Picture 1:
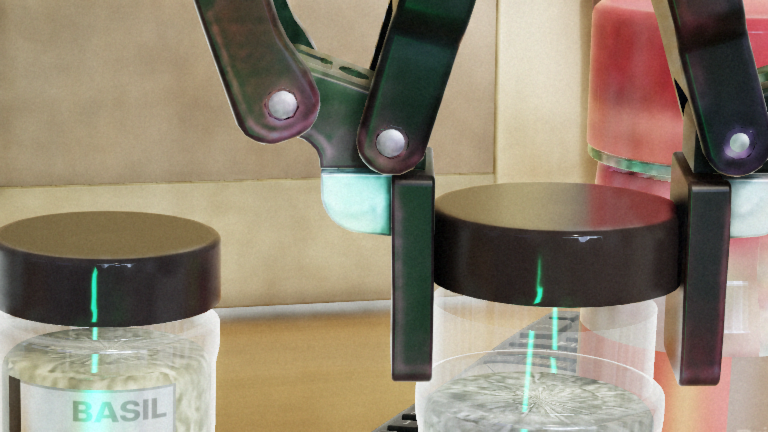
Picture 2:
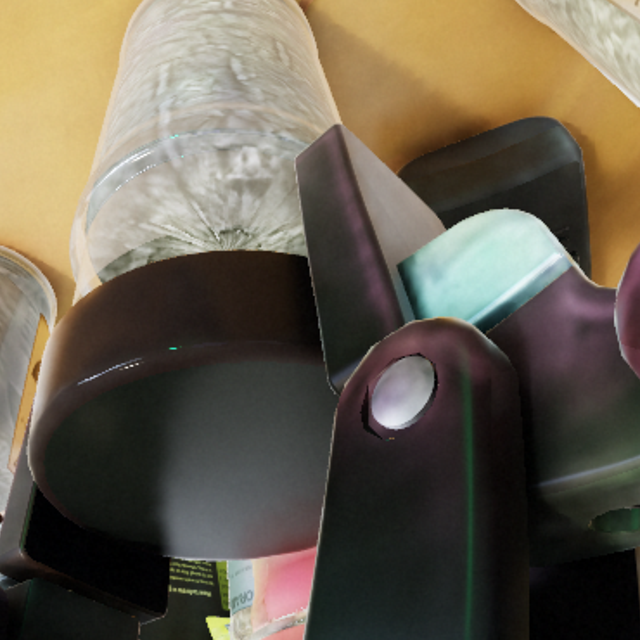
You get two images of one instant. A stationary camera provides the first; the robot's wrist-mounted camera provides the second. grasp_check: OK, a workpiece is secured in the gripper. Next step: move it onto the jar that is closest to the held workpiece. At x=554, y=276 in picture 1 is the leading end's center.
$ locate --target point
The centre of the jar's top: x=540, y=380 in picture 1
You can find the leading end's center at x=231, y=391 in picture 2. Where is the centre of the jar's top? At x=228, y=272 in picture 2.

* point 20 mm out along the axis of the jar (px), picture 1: x=545, y=271
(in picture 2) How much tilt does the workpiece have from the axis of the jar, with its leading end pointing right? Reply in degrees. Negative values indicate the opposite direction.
-1
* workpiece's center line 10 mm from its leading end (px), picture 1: x=555, y=220
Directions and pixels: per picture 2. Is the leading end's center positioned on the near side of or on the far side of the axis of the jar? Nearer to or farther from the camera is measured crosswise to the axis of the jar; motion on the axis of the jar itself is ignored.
far side
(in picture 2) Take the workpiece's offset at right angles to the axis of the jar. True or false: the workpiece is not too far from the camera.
False
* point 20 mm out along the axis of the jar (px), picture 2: x=234, y=387
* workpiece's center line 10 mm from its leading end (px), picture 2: x=237, y=460
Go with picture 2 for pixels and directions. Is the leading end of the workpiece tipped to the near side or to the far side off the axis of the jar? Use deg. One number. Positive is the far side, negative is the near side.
1
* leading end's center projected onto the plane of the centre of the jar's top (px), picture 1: x=549, y=379
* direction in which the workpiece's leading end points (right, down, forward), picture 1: [-0.01, 0.98, 0.21]
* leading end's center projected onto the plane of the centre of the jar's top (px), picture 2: x=226, y=283
